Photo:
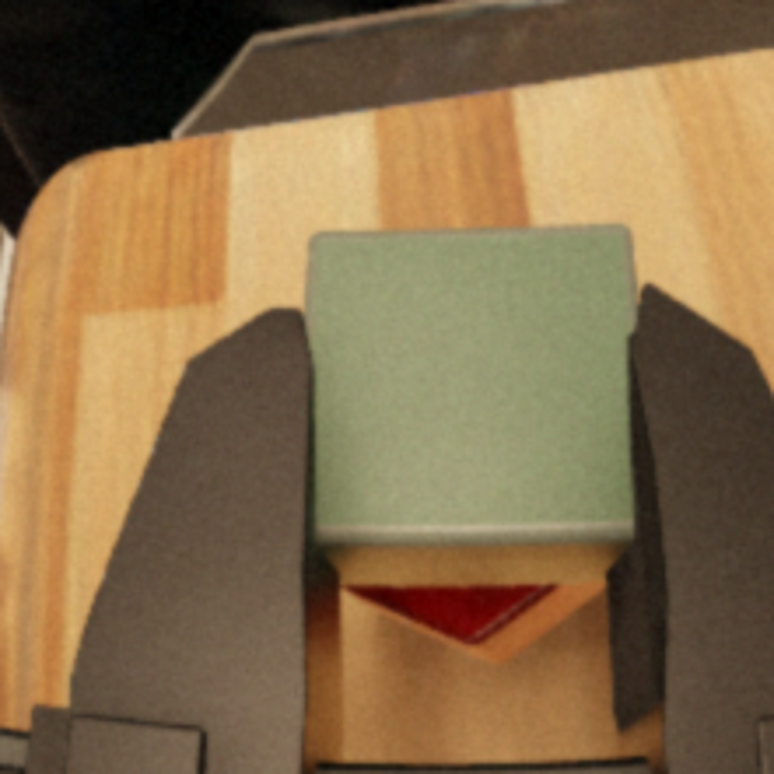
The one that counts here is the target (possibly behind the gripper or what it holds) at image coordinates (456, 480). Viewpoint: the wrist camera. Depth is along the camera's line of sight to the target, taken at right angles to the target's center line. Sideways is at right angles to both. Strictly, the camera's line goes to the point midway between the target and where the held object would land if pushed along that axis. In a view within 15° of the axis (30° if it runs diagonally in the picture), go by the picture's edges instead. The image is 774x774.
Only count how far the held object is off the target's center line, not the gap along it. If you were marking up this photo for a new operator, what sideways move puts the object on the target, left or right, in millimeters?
Left, 3 mm
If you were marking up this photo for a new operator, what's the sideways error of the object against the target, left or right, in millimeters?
Right, 3 mm
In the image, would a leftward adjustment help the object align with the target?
Yes
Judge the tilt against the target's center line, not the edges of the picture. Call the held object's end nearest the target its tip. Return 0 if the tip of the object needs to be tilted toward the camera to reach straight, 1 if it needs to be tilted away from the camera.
0
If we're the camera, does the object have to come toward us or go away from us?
away from us
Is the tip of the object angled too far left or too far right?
Too far left
